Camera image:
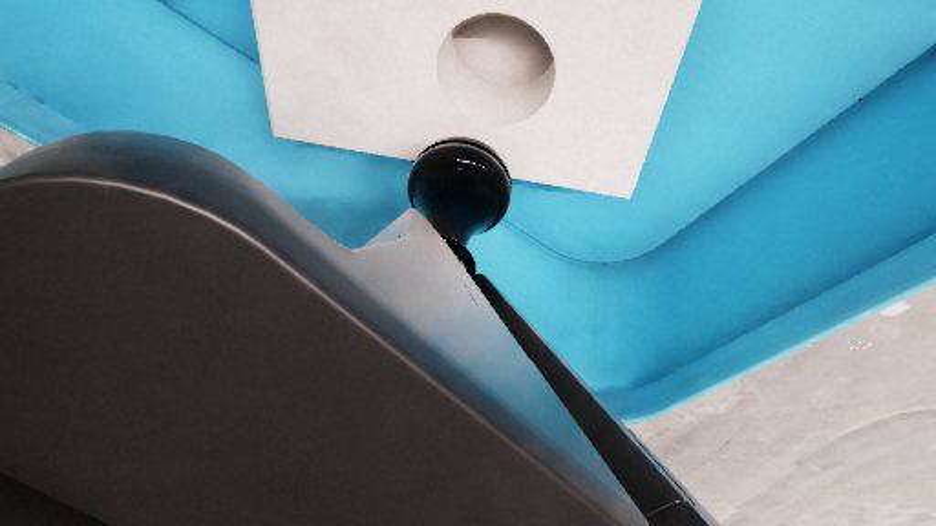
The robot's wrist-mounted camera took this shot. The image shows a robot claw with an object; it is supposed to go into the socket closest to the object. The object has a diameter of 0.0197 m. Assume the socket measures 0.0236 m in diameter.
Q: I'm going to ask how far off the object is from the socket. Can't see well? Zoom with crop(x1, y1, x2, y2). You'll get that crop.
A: crop(360, 0, 690, 330)
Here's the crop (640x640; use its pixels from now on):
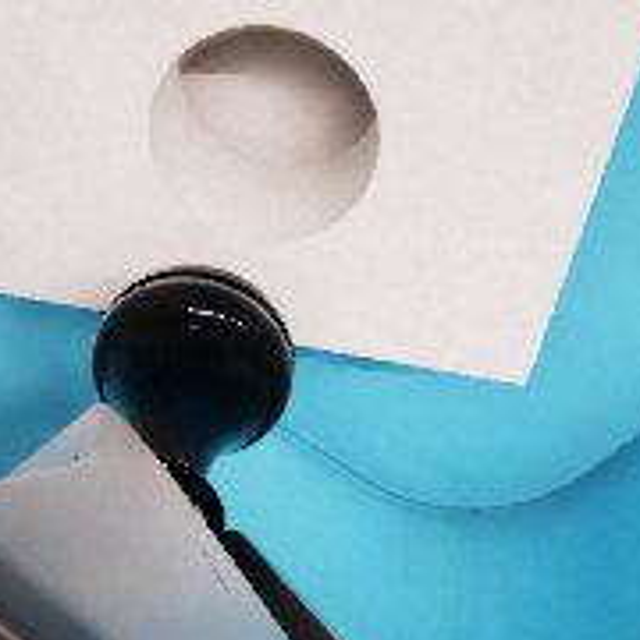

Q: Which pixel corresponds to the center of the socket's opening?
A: [262, 141]

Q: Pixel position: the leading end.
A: [199, 344]

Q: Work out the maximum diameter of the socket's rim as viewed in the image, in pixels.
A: 234 px

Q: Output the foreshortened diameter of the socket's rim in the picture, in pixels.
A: 215 px

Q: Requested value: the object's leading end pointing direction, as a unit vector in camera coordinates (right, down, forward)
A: [0.16, -0.67, 0.72]

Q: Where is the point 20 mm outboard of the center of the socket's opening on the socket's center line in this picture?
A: [232, 246]

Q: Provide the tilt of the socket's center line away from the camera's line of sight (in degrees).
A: 28°

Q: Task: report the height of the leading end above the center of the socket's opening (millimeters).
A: 17.2 mm

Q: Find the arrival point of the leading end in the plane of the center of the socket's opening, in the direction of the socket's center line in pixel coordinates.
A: [226, 251]

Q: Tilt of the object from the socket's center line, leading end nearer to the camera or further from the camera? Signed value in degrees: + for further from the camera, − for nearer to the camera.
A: +2

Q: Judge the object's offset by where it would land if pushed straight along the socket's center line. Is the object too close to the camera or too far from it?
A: Too far

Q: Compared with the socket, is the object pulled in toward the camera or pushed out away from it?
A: Pushed out

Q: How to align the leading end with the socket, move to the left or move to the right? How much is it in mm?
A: Right, 0.4 mm

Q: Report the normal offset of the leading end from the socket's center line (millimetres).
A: 13.8 mm
